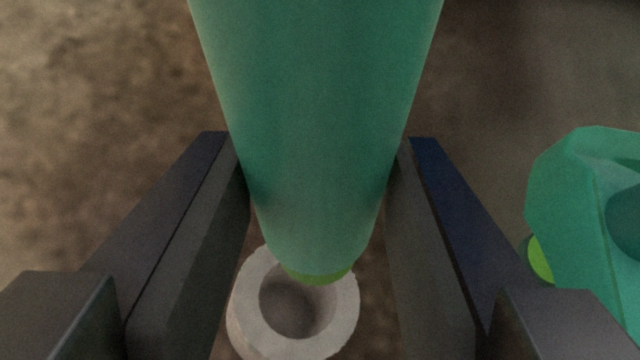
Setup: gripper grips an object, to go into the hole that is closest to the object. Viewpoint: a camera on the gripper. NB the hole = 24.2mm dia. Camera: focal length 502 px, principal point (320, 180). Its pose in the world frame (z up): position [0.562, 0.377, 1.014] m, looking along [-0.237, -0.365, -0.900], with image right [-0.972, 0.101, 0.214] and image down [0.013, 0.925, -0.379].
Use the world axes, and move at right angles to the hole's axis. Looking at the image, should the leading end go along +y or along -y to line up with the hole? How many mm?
6.7 mm +y
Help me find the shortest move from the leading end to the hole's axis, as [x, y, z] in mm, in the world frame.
[-1.0, 6.7, 0.0]
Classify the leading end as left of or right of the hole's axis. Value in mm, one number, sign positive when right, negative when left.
-1.7
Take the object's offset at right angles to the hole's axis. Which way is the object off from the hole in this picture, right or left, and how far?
Left, 1.7 mm
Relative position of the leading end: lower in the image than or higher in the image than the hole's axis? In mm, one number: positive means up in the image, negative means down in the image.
6.6
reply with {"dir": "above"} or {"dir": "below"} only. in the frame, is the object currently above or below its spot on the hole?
{"dir": "above"}
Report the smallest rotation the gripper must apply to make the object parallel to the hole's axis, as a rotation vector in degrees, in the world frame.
[-3, -12, 0]
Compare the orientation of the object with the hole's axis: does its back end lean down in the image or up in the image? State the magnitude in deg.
1 deg up
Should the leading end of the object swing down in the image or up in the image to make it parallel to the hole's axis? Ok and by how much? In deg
1 deg up
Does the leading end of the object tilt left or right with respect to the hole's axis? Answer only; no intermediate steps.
Right
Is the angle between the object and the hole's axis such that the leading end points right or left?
Right
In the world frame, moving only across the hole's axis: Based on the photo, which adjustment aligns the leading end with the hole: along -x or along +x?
-x
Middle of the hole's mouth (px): (298, 297)
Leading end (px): (317, 246)
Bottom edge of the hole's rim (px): (297, 339)
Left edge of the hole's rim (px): (258, 296)
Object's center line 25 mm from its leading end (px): (316, 209)
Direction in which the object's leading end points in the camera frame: [0.00, 0.41, 0.91]
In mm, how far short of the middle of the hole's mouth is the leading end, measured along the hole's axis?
Hard to tell from nearly end-on: probably 29 to 45 mm. A look from the side would settle it.
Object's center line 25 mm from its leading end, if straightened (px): (343, 213)
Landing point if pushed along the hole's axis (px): (293, 275)
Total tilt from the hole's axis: 12 deg
